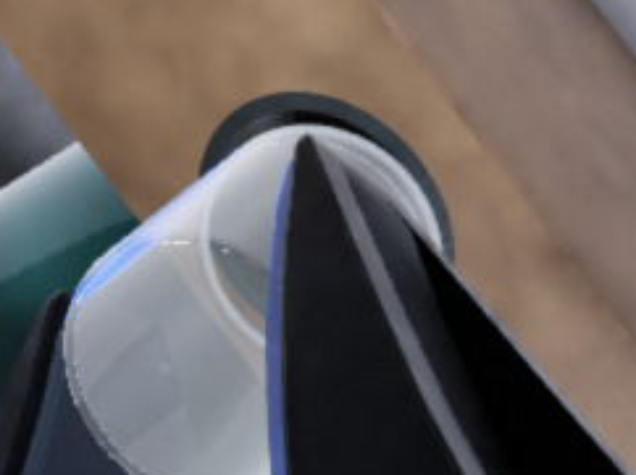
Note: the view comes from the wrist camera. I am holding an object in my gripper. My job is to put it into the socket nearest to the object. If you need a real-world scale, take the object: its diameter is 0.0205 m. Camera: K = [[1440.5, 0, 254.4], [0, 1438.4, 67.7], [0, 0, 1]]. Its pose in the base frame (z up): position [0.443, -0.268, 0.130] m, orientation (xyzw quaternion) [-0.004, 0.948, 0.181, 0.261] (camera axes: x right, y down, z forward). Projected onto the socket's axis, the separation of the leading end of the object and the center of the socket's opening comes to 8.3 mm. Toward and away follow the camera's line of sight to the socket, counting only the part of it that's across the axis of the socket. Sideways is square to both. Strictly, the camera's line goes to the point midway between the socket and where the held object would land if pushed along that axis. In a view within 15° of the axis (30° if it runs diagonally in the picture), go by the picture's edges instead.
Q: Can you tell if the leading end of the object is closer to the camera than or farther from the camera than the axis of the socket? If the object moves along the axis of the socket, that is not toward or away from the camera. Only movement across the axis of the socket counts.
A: Closer

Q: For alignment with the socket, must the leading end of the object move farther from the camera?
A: Yes

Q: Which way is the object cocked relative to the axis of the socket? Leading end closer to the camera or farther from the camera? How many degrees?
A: 12 degrees farther

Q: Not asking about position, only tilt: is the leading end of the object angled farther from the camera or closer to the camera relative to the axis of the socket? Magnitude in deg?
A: 12 degrees farther

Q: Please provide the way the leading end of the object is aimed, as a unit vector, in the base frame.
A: [0.15, 0.14, -0.98]

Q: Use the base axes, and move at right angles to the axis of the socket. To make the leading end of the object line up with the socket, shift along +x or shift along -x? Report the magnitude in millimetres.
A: 4.4 mm +x

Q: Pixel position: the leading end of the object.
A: (318, 248)

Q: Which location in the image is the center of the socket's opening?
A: (320, 226)

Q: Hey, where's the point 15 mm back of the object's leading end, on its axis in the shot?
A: (248, 317)

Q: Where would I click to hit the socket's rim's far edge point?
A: (253, 289)

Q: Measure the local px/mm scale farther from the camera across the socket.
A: 8.9

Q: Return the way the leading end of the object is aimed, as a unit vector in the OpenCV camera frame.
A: [0.37, -0.22, 0.90]

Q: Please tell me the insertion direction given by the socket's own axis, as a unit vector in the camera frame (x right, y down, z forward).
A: [0.50, -0.34, 0.80]

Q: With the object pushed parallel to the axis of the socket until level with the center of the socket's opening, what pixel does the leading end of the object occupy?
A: (363, 205)

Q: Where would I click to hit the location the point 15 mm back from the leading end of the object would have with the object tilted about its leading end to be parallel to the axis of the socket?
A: (222, 339)

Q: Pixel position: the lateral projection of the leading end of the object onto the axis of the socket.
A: (274, 268)

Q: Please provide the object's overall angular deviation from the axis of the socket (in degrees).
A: 12
